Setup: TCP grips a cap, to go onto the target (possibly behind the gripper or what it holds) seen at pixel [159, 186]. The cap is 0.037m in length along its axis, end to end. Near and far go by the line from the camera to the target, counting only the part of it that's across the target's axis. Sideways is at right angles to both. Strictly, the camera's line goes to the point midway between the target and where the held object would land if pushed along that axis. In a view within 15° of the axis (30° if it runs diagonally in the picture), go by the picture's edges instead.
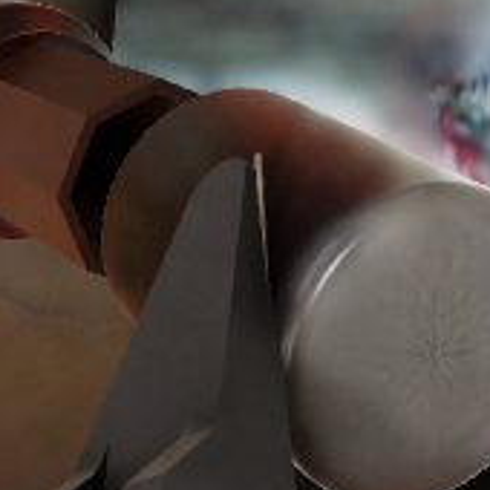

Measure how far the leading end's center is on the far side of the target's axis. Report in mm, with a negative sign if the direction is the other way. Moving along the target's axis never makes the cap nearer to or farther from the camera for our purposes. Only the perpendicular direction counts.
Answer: 2.5

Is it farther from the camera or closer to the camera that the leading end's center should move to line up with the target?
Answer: closer

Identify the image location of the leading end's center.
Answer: (229,223)

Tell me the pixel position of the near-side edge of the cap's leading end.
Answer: (116,170)

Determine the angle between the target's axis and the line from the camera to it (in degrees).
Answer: 29.1

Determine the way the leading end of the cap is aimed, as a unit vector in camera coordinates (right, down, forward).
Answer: [-0.47, -0.26, 0.84]

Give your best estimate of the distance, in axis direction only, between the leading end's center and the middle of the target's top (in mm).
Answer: 12.3

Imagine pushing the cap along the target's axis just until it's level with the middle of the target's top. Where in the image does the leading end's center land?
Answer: (175,198)

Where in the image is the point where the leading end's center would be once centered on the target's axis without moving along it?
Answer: (212,211)

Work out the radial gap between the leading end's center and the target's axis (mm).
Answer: 2.5
